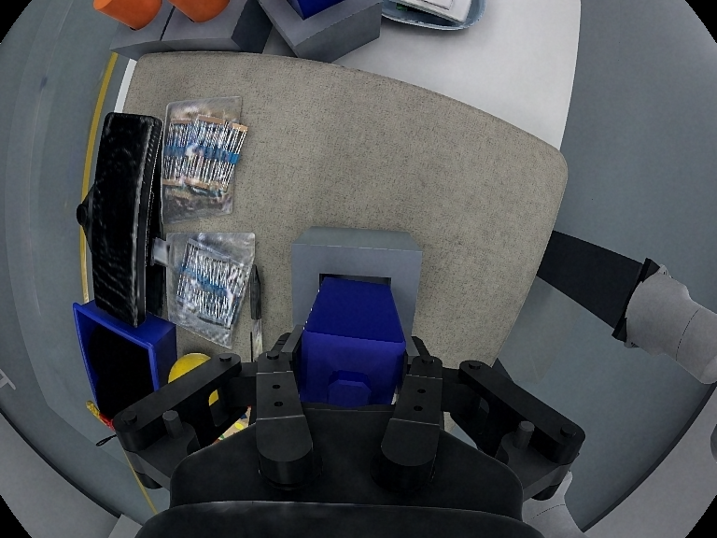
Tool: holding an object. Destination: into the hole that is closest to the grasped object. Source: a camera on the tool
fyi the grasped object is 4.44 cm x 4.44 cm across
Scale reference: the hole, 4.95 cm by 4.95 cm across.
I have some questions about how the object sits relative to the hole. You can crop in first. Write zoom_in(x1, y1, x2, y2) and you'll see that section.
zoom_in(220, 200, 480, 460)
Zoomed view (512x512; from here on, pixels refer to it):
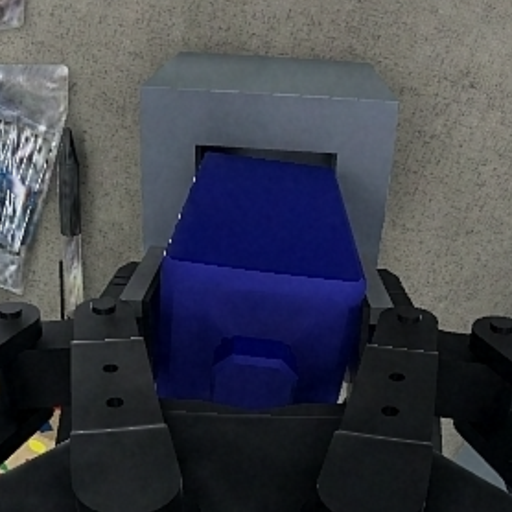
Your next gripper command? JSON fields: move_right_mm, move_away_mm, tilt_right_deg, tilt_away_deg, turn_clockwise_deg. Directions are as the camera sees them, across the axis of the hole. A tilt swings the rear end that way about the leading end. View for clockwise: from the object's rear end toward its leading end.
{"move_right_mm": 0.1, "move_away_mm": 0.6, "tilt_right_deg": -1, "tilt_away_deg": 2, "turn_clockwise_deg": -4}
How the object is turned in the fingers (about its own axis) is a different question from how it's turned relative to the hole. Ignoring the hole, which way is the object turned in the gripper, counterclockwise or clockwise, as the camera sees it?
It's turned clockwise in the gripper.
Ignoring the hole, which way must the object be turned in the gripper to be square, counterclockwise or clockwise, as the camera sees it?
It must be turned counterclockwise in the gripper.
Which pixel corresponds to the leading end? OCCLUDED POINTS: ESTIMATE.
(261, 219)
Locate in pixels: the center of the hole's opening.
(262, 213)
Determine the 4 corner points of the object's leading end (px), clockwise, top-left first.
(204, 150), (335, 167), (314, 281), (193, 266)
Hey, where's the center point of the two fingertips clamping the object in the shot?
(257, 289)
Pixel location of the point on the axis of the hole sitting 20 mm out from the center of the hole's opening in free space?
(260, 239)
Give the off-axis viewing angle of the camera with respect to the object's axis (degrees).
23.6
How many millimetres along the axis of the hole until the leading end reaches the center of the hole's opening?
6 mm
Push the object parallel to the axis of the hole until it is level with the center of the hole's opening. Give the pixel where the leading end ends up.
(262, 212)
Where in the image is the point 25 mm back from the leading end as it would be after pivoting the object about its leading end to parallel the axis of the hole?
(258, 253)
